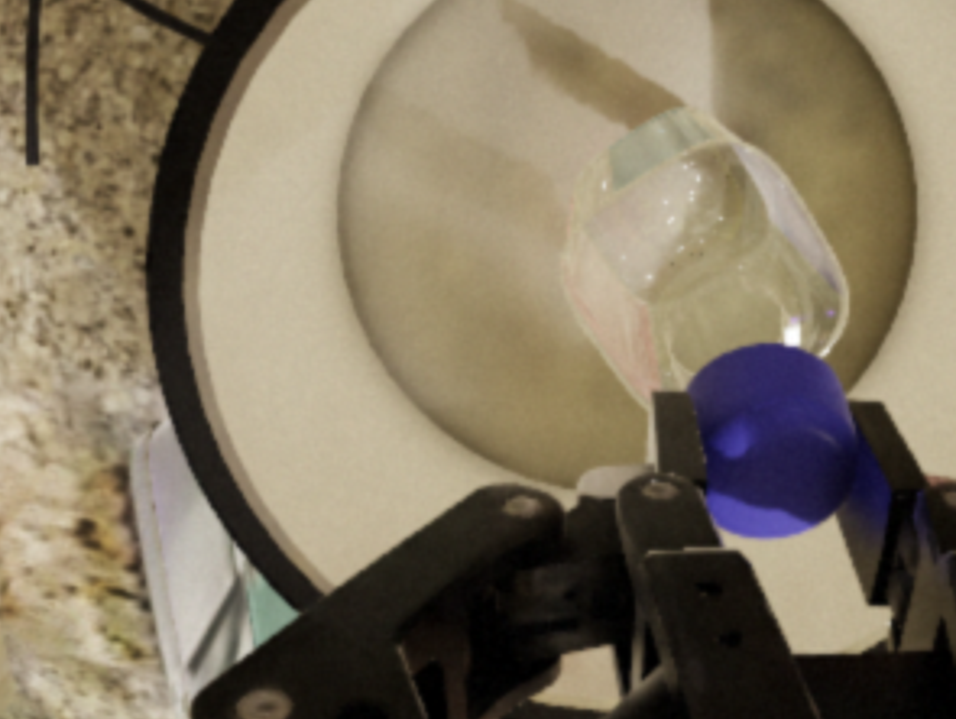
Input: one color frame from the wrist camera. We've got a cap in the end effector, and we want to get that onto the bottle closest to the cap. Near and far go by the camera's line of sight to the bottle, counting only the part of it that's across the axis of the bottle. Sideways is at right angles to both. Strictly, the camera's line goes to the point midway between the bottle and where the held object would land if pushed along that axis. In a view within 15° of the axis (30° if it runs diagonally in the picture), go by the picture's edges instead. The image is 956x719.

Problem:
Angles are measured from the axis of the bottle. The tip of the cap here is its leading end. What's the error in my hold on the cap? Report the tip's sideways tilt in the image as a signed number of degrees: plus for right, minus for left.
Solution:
6°

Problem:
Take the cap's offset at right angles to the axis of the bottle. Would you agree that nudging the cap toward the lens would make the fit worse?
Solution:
No

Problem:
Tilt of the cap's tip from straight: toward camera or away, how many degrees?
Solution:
Toward, 12°
